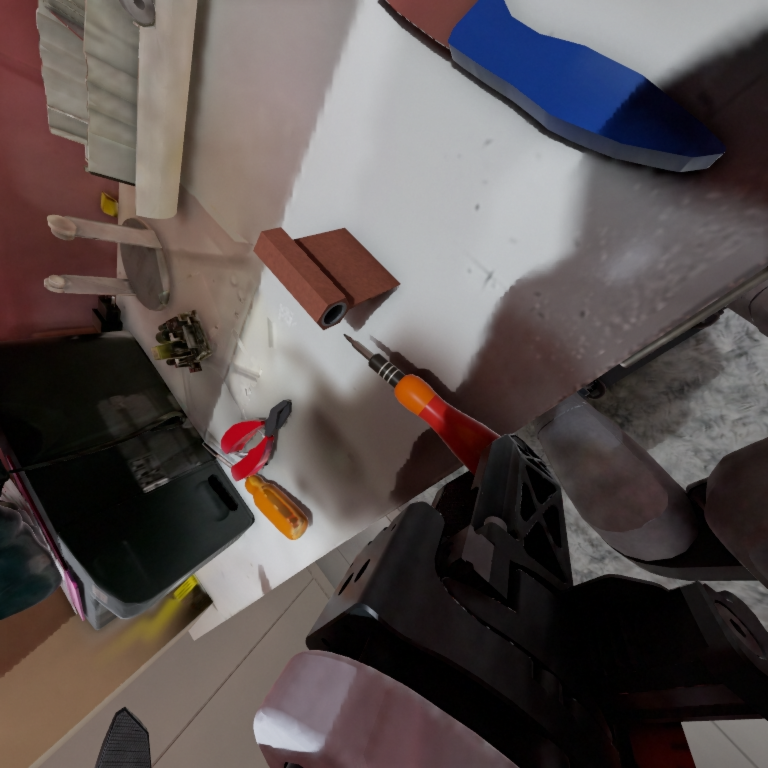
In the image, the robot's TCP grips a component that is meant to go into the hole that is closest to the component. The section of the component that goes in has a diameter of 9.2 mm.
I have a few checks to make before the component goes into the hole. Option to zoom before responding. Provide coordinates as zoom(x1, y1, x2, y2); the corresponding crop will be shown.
zoom(280, 290, 390, 400)
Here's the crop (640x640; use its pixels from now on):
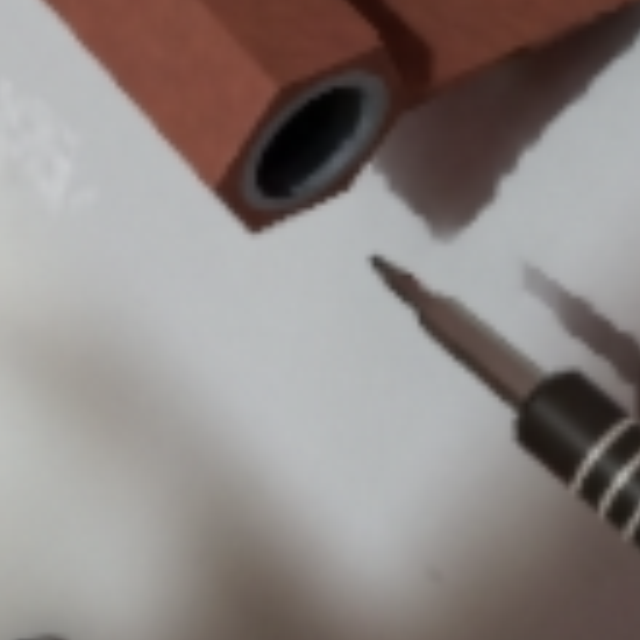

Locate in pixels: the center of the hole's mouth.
(316, 143)

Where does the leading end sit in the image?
(371, 257)

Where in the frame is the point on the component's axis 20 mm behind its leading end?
(524, 386)

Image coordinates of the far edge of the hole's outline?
(338, 170)

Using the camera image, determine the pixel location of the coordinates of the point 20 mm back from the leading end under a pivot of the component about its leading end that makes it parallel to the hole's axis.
(505, 408)

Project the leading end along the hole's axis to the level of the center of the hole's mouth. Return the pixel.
(324, 205)

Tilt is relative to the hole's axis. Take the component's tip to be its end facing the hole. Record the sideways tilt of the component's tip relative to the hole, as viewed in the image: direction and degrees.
Left, 8°

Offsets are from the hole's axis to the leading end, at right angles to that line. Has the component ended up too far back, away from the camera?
Yes

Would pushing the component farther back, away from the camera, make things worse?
Yes
